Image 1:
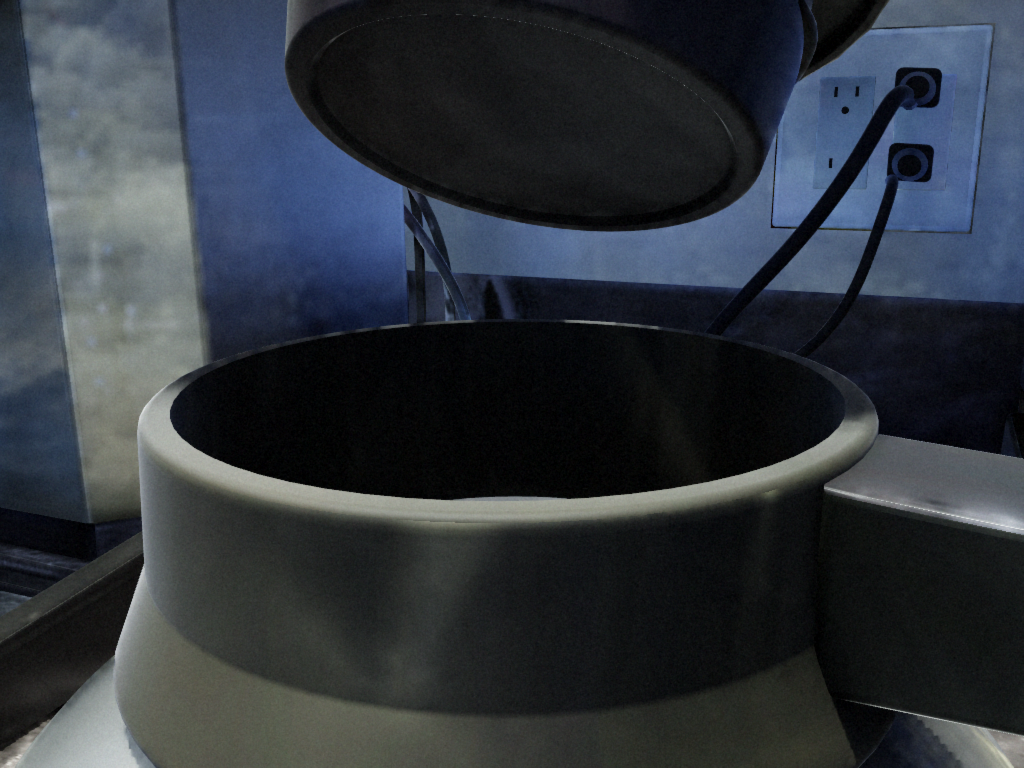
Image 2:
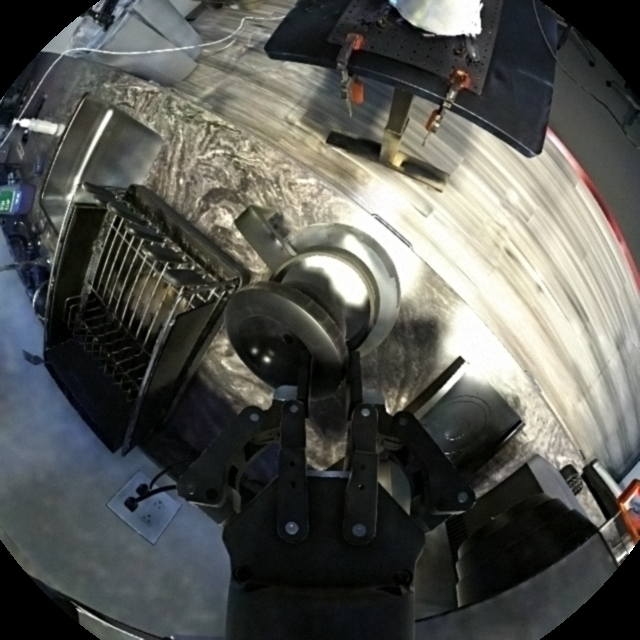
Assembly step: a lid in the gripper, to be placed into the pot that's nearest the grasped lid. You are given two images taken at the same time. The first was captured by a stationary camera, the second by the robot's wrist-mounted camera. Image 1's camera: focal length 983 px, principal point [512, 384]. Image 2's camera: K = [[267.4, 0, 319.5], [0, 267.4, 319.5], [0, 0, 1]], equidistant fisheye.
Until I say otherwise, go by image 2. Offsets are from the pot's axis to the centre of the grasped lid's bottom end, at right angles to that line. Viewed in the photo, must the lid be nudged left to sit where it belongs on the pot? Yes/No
No

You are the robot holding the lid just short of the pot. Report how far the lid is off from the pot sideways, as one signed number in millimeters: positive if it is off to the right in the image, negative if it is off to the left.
-1.9 mm

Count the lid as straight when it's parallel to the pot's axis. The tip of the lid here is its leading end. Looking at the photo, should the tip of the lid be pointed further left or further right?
It should be pointed further left.

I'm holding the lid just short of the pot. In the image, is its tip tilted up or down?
Up

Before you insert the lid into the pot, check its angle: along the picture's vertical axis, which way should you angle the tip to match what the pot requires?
Down

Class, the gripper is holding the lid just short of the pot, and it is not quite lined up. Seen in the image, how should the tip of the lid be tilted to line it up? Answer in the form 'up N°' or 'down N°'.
down 20.6°
